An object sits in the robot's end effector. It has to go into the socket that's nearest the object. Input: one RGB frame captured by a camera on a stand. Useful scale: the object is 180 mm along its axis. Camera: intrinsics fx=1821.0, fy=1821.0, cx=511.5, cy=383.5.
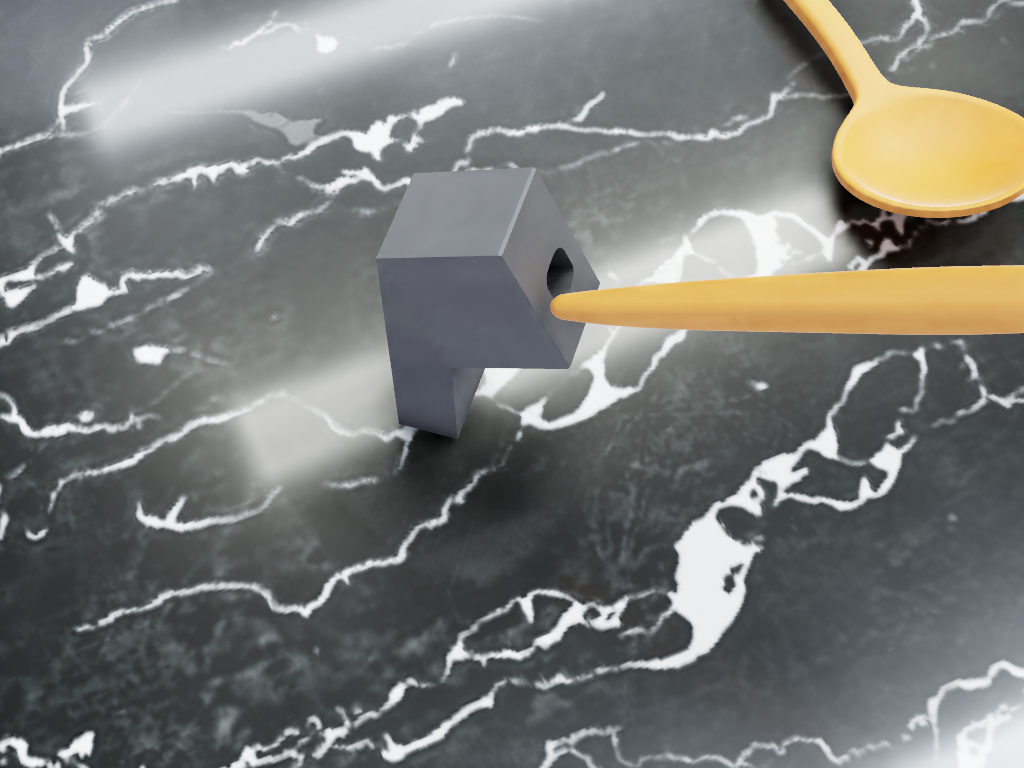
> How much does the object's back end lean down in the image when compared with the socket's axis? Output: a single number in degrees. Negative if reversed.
-1
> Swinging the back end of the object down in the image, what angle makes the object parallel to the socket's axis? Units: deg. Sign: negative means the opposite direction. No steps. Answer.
+1
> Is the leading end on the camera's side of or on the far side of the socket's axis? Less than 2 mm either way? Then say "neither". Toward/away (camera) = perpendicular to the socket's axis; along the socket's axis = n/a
camera's side
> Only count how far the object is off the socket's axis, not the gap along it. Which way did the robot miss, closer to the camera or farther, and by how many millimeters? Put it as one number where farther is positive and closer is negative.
-7 mm
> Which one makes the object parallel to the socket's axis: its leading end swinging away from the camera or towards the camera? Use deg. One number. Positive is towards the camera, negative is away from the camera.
+8
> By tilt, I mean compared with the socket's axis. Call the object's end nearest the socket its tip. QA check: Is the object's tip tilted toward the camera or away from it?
The tip is tilted 8° away from the camera.
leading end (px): (552, 306)
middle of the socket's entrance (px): (560, 277)
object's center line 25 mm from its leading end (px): (674, 304)
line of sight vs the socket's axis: 62°
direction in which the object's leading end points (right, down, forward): [-0.79, -0.01, 0.61]
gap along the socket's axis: 2 mm
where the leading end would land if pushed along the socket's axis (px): (541, 307)
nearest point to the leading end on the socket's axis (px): (571, 276)
